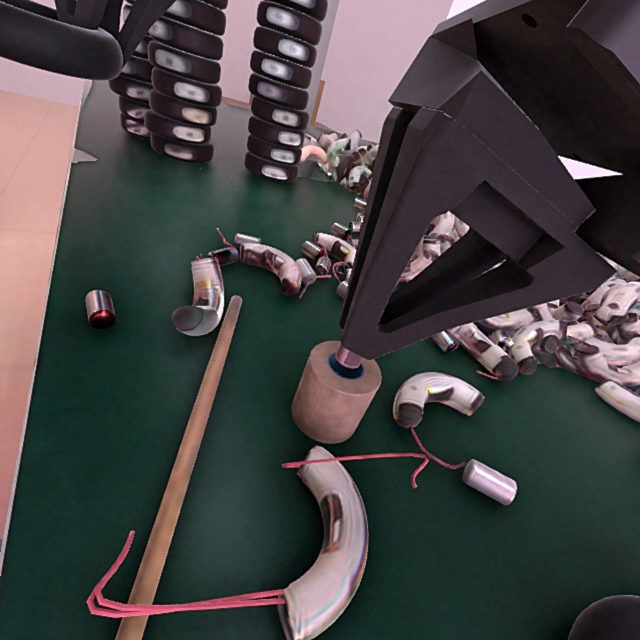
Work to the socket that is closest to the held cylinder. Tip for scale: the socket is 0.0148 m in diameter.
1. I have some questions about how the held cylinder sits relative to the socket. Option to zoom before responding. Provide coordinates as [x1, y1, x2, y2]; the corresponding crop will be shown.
[300, 320, 400, 420]
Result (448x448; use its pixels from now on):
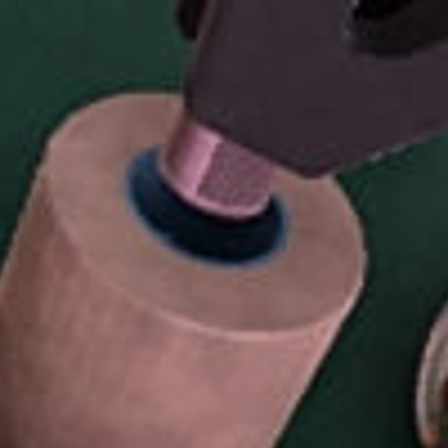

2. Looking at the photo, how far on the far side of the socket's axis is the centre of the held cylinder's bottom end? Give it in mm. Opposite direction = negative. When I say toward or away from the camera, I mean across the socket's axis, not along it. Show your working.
Bottom at (210, 181), socket at (207, 203)
Gap along the axis ≈ 2.7 mm
Pushed straight in, it lands at (201, 202)
Its miss has a component of 1.8 px to the near side
Scale that way ≈ 6.83 px/mm
Offset = 1.8 / 6.83 = 0.3 mm
Answer: -0.3

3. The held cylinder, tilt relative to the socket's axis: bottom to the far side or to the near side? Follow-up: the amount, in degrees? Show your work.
Bottom at (210, 181)
10 mm back along its center line: (252, 97)
If it were straight, that would be at (247, 100)
The difference has a component of 5.4 px to the far side
At about 6.49 px/mm, that's 5.4 / 6.49 = 0.8 mm
Its tail end leans asin(0.8 / 10) = 5° that way, so its bottom points to the near side
Answer: 5 degrees to the near side

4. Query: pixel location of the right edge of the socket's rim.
(281, 237)

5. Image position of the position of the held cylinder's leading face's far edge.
(223, 152)

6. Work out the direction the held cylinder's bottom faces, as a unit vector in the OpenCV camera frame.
[-0.33, 0.80, 0.49]

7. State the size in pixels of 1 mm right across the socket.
10.8

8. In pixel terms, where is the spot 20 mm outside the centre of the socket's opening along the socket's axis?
(281, 38)

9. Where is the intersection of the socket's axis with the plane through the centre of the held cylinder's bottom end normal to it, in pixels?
(216, 182)
